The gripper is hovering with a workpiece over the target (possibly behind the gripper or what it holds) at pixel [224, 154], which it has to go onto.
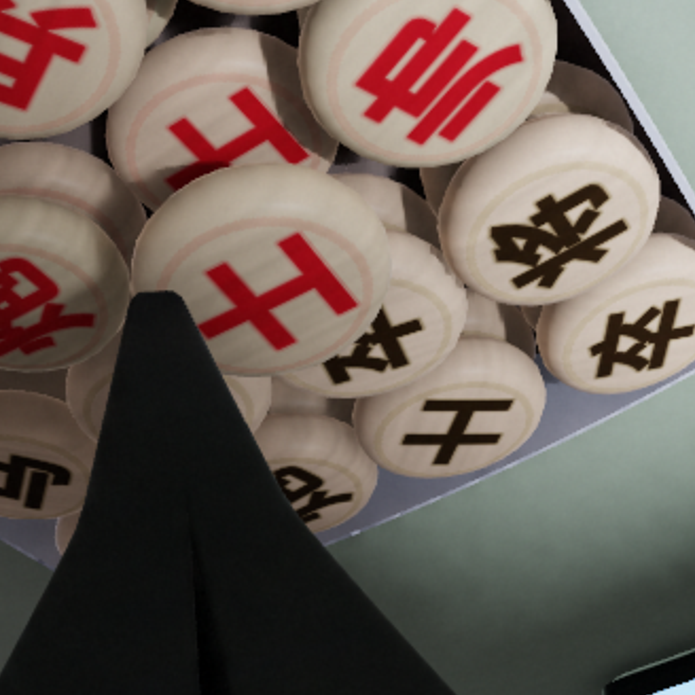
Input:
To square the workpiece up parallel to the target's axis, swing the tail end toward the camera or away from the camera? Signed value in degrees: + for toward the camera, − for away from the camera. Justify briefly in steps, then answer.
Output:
If it were straight, the workpiece would be seen about 44° from end-on
It's seen about 41° from end-on
Its tail end leans 44 - 41 = 3° toward the camera, so its leading end points away from the camera
So: -3
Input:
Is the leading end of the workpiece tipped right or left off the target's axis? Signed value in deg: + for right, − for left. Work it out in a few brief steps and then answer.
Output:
Leading end at (259, 249)
10 mm back along its center line: (266, 314)
If it were straight, that would be at (264, 318)
The difference has a component of 2.1 px right
At about 10.16 px/mm, that's 2.1 / 10.16 = 0.2 mm
Its tail end leans asin(0.2 / 10) = 1° that way, so its leading end points left
So: -1
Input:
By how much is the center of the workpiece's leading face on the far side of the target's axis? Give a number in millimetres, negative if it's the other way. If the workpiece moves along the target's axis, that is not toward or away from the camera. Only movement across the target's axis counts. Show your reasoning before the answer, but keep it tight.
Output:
Leading end at (259, 249), target at (224, 154)
Gap along the axis ≈ 11.0 mm
Pushed straight on, it lands at (254, 182)
Its miss has a component of 30.3 px away from the camera
Scale that way ≈ 6.77 px/mm
Offset = 30.3 / 6.77 = 4.5 mm
So: 4.5
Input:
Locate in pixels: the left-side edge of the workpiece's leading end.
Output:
(139, 257)
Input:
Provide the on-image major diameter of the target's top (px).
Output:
223
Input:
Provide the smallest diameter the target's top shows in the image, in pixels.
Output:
172
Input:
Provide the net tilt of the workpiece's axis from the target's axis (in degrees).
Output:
3
